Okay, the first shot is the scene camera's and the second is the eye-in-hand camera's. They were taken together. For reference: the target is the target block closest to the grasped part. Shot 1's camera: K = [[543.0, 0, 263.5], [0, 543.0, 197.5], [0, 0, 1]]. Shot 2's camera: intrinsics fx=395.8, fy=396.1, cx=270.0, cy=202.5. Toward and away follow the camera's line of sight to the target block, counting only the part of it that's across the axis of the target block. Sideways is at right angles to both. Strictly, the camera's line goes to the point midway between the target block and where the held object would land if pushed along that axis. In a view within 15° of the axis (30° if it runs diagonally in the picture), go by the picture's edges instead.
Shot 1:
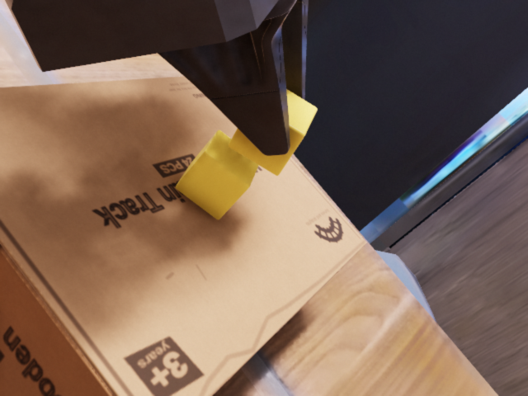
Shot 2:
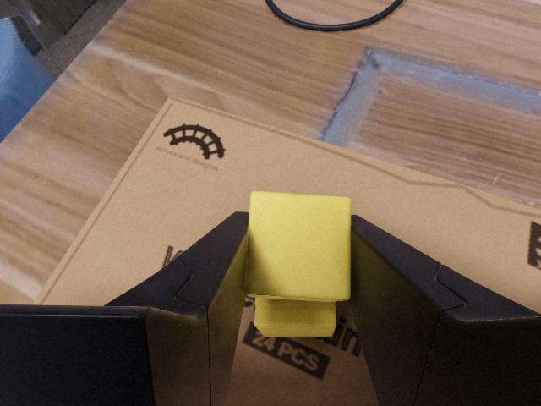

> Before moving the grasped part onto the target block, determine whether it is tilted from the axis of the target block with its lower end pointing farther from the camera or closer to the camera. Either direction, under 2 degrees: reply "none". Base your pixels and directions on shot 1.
farther
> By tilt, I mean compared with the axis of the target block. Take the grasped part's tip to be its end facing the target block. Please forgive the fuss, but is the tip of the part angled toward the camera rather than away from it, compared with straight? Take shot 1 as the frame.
No
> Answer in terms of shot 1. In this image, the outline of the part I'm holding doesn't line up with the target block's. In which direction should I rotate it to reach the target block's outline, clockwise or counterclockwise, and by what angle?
Counterclockwise, 2°.
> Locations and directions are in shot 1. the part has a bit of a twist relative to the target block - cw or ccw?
cw
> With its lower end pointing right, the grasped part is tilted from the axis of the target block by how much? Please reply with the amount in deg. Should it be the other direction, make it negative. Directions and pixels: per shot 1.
9
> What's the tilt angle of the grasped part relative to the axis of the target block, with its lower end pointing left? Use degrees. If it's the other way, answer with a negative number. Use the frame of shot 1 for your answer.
-9
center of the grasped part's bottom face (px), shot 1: (260, 147)
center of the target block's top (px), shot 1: (234, 156)
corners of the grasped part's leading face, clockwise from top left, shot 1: (245, 120), (292, 148), (277, 177), (226, 147)
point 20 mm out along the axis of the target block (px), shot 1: (260, 126)
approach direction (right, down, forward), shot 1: [-0.60, 0.62, 0.50]
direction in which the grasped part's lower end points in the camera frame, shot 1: [-0.43, 0.64, 0.63]
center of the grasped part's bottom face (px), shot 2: (290, 256)
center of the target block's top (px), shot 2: (294, 286)
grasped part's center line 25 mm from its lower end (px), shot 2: (299, 243)
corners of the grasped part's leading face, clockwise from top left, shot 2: (251, 213), (332, 218), (331, 302), (245, 297)
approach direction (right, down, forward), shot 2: [0.10, 0.42, 0.90]
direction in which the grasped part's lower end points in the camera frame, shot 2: [-0.04, 0.26, 0.97]
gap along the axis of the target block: 12 mm
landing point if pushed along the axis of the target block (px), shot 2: (292, 267)
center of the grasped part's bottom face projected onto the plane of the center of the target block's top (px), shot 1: (245, 164)
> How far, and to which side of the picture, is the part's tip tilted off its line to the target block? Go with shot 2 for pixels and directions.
8° to the left
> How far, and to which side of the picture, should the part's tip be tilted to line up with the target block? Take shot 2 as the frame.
8° to the right
